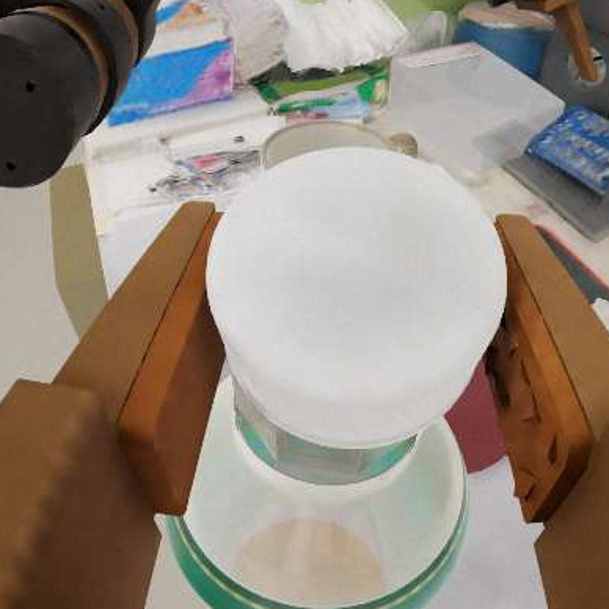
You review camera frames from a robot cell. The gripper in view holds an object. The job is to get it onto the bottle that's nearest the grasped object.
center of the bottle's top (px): (333, 359)
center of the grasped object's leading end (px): (352, 324)
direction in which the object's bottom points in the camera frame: [-0.04, 0.58, 0.82]
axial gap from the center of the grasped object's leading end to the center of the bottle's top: 4.4 mm
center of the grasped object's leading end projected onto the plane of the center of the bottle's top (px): (349, 346)

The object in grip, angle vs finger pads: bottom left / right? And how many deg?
0°

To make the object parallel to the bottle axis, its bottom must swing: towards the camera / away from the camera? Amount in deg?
towards, 15°

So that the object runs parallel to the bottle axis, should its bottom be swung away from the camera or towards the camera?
towards

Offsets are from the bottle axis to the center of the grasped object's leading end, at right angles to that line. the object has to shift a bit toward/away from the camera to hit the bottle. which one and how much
toward, 2.4 mm
